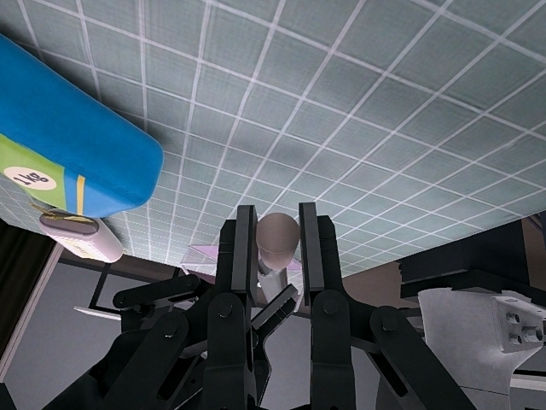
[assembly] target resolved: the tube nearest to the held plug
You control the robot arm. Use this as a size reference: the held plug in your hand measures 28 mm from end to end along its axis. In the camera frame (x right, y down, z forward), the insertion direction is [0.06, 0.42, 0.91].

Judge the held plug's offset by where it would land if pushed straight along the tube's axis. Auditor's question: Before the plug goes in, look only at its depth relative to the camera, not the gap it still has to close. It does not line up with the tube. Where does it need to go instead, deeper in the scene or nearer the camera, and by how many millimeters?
Deeper in the scene, 4.4 mm
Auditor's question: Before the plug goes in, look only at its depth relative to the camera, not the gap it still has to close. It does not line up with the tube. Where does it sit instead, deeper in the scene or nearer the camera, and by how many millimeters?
Nearer the camera, 4.4 mm
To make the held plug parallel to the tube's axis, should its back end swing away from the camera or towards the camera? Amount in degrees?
3 deg towards
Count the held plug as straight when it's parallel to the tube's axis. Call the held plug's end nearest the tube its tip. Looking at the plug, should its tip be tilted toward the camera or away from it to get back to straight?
away
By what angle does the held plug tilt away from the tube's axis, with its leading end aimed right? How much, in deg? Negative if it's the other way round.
-4
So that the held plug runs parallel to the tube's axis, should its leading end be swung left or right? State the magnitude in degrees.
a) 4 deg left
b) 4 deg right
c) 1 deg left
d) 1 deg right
b
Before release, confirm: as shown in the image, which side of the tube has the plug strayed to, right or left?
Right
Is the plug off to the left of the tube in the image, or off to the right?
It's off to the right.
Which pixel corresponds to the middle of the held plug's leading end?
[276, 255]
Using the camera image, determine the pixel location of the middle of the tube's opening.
[268, 260]
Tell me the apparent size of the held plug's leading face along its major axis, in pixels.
32
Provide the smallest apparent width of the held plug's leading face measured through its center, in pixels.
30
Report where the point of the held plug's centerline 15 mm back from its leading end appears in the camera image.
[277, 243]
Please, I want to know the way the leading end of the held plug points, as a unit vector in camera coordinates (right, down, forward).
[0.00, 0.48, 0.88]
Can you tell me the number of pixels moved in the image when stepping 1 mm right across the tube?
1.8
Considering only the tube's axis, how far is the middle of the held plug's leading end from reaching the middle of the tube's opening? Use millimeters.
20.3 mm
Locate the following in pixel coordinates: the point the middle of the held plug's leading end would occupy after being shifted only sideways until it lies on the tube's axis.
[265, 248]
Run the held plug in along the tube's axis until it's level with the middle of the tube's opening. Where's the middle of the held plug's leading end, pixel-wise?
[278, 265]
